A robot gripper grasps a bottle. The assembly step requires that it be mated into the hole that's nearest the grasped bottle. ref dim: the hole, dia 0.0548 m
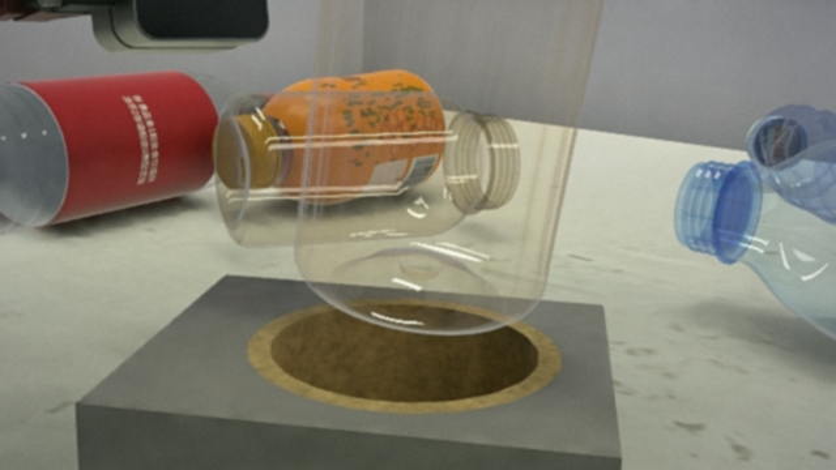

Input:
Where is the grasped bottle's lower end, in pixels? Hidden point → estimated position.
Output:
x=416, y=290

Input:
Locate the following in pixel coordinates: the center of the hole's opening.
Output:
x=405, y=347

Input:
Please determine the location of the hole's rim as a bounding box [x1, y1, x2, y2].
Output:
[270, 304, 538, 402]

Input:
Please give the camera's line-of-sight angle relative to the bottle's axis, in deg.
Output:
66°

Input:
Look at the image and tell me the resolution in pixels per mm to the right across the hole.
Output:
4.9

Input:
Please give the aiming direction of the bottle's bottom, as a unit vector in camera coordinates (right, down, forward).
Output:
[-0.14, 0.93, 0.35]

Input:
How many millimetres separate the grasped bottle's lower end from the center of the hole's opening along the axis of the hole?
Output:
13 mm

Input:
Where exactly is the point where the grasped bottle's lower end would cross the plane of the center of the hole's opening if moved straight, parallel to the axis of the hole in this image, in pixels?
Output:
x=413, y=350

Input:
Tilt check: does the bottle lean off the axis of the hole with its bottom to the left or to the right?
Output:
left

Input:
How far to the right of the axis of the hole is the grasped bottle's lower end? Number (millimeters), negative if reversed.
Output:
+2

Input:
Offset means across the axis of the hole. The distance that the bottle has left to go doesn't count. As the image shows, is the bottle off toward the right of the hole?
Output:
Yes

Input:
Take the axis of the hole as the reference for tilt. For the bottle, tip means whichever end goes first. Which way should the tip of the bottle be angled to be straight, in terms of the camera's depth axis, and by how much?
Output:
Toward the camera, 6°

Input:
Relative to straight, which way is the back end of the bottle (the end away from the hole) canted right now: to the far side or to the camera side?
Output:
Camera side

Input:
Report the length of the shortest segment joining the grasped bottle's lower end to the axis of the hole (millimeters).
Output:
2 mm
